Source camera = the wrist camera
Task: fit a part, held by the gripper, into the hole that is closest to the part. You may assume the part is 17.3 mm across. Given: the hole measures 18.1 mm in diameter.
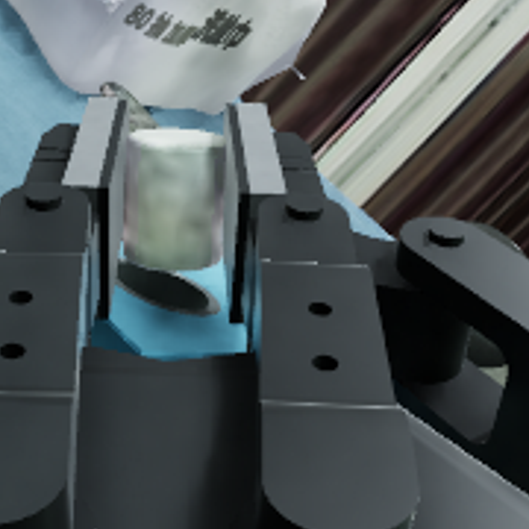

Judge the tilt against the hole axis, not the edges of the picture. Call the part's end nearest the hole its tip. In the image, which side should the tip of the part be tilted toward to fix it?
Left

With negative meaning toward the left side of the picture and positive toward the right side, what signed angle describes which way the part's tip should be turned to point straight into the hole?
-18°
